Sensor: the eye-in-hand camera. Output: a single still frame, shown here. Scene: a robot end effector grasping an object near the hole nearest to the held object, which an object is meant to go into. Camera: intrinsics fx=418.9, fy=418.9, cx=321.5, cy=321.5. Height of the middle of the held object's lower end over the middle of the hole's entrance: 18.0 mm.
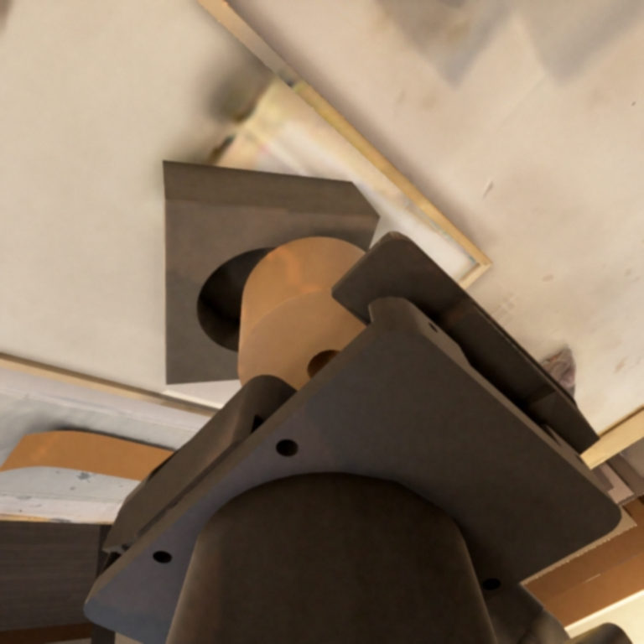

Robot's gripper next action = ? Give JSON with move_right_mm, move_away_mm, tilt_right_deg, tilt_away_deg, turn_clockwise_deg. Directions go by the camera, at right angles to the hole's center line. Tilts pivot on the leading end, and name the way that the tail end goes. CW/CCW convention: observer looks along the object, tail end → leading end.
{"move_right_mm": -22.5, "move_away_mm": 5.8, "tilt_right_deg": 7, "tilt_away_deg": 12, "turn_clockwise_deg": 0}
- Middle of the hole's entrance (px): x=267, y=305
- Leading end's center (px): x=315, y=304
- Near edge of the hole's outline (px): x=243, y=252
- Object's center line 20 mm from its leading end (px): x=320, y=327
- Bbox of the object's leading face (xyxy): [242, 236, 385, 361]
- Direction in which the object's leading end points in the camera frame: [-0.13, -0.54, 0.83]
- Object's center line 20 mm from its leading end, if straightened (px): x=328, y=332
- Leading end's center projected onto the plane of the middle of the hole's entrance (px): x=305, y=282
